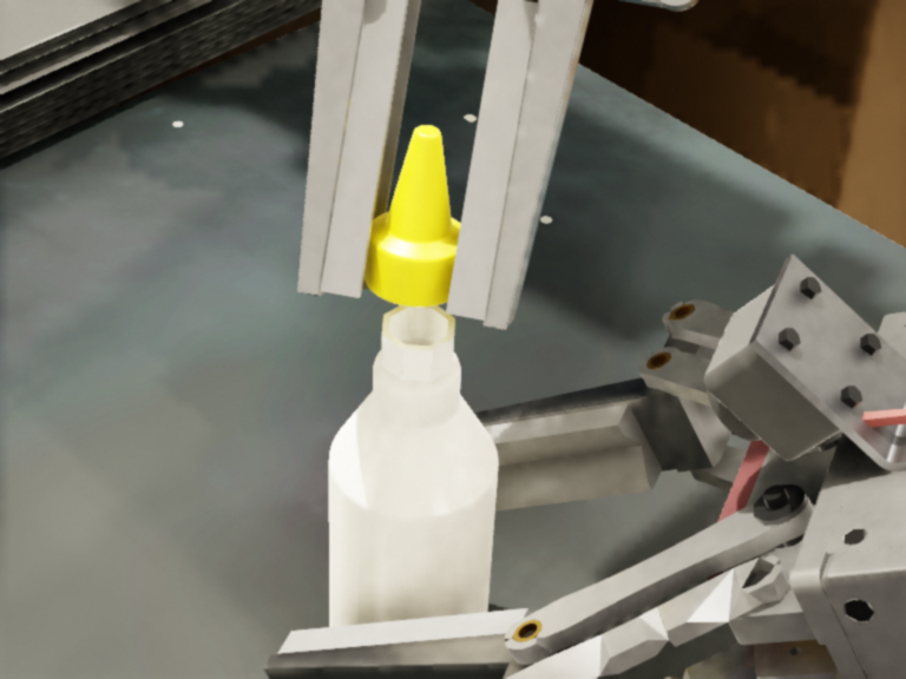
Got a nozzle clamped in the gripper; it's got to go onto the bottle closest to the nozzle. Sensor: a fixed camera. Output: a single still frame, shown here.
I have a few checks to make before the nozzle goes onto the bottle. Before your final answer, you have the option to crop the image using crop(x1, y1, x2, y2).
crop(250, 60, 620, 430)
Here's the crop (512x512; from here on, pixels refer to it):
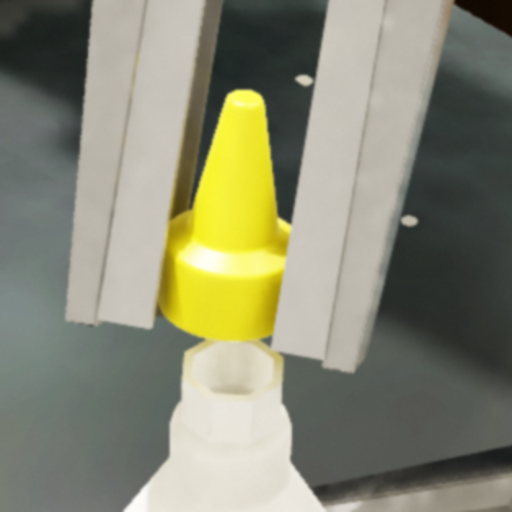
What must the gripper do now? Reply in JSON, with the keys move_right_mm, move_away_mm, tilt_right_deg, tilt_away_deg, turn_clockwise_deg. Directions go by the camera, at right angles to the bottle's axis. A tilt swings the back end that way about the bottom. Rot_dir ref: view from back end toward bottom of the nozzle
{"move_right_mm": 1.3, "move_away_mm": -2.8, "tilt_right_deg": -3, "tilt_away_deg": -7, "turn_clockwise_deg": 0}
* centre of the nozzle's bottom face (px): [226, 306]
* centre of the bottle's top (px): [233, 367]
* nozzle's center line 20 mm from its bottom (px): [237, 185]
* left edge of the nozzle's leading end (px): [156, 301]
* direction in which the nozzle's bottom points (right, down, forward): [-0.09, 0.83, 0.55]
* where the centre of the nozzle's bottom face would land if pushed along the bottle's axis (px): [224, 355]
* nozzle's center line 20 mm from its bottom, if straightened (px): [230, 194]
